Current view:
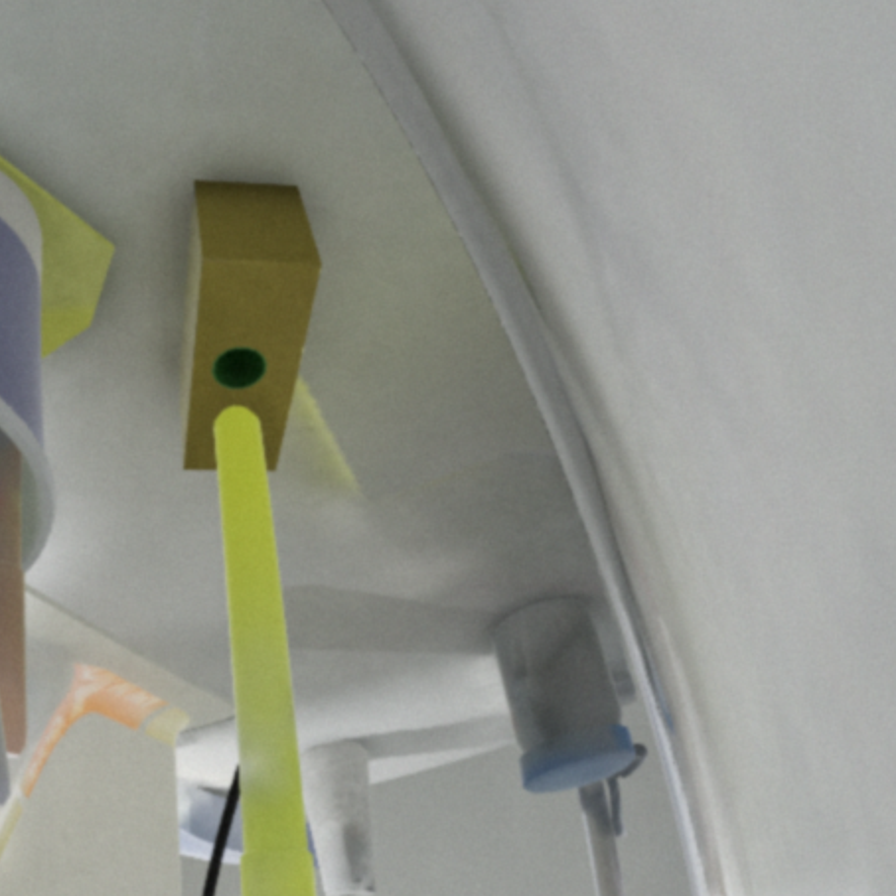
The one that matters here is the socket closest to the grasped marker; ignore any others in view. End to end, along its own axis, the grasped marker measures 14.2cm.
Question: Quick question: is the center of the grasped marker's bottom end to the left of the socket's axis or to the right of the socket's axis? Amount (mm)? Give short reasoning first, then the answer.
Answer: Leading end at (235, 416), socket at (239, 368)
Gap along the axis ≈ 21.2 mm
Pushed straight in, it lands at (228, 357)
Its miss has a component of 9.2 px to the left
Scale that way ≈ 3.86 px/mm
Offset = 9.2 / 3.86 = 2.4 mm
Final answer: Left, 2.4 mm

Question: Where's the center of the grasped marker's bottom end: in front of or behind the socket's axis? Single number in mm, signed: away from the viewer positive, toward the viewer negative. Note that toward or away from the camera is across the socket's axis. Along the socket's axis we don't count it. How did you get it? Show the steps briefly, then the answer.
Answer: Leading end at (235, 416), socket at (239, 368)
Gap along the axis ≈ 21.2 mm
Pushed straight in, it lands at (228, 357)
Its miss has a component of 12.2 px toward the viewer
Scale that way ≈ 2.84 px/mm
Offset = 12.2 / 2.84 = 4.3 mm
Final answer: -4.3

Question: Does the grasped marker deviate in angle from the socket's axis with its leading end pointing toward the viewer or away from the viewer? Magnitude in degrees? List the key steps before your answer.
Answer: If it were straight, the grasped marker would be seen about 46° from end-on
It's seen about 46° from end-on
Its back end leans 46 - 46 = 0°
Final answer: 0°

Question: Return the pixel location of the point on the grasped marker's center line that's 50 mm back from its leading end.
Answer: (253, 597)

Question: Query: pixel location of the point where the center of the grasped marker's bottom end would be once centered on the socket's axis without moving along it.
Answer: (246, 427)

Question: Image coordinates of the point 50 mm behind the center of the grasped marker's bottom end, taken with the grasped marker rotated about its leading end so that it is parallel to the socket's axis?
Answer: (254, 599)
